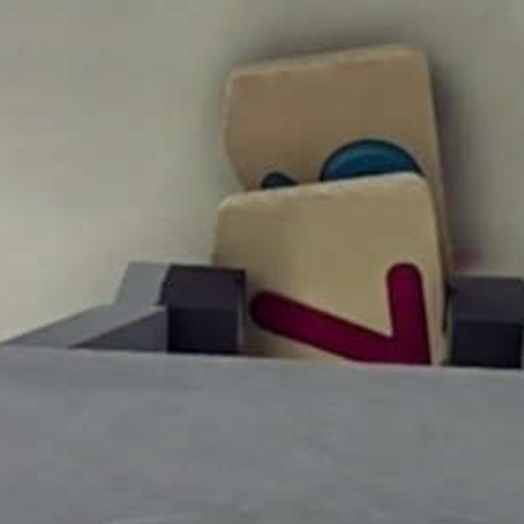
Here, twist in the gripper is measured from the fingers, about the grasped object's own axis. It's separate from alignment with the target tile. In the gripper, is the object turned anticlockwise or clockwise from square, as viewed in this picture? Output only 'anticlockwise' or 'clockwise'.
anticlockwise
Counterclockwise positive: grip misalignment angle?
+10°
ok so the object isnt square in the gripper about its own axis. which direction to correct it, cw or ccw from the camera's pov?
cw
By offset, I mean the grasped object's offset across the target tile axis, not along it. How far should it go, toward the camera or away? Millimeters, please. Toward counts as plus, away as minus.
+11.8 mm
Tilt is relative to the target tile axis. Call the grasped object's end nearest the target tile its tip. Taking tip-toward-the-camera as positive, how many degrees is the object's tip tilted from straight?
-6 degrees
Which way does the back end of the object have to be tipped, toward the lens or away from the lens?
Away from the lens
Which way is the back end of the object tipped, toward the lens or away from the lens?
Toward the lens
